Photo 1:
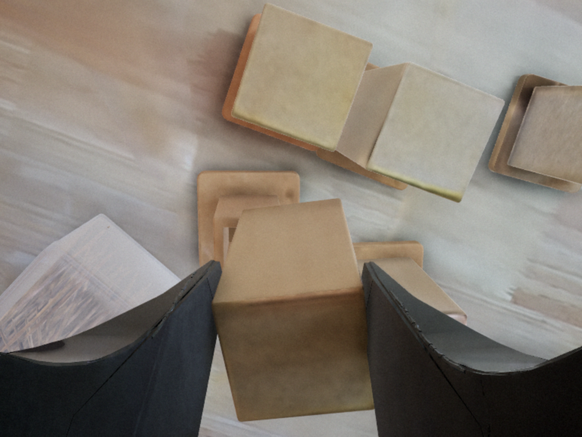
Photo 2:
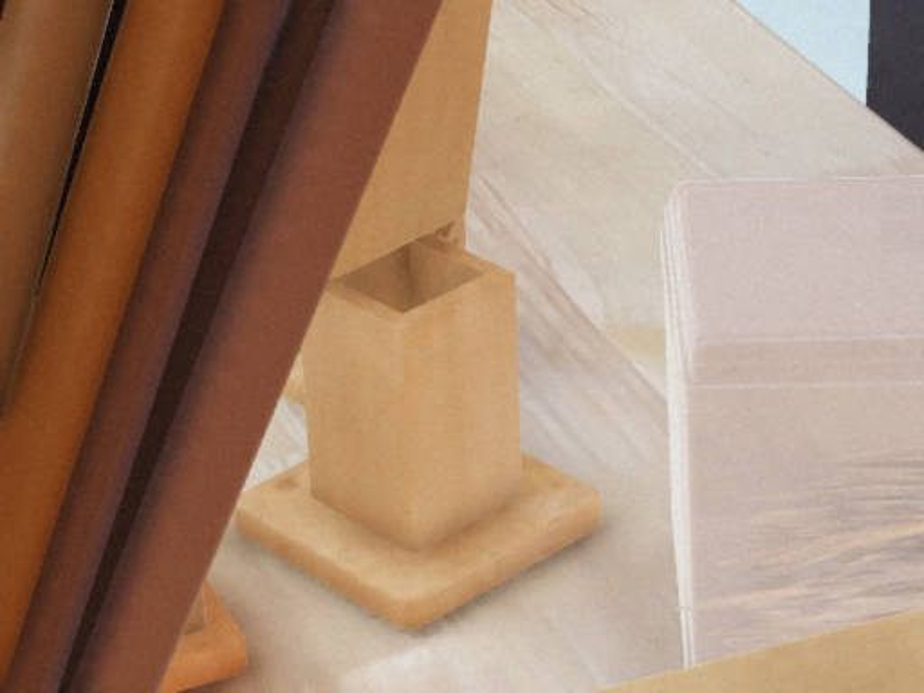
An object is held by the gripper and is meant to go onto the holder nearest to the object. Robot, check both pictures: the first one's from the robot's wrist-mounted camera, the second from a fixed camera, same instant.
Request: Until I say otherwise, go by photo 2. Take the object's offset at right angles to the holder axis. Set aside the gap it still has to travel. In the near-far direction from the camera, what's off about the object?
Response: It's too far from the camera.
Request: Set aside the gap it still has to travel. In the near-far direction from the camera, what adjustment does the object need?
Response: Move it nearer the camera.
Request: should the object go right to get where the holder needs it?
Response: yes
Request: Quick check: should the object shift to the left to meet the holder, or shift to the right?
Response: It should shift to the right.
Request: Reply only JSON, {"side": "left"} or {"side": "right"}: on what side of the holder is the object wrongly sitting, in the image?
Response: {"side": "left"}
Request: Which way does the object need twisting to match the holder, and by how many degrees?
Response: Clockwise, 9°
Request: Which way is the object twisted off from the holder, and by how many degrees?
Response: Counterclockwise, 9°
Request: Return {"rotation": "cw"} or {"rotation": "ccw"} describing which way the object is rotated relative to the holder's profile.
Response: {"rotation": "ccw"}
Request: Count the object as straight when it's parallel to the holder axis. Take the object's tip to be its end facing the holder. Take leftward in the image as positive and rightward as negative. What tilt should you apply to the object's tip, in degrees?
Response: -8°
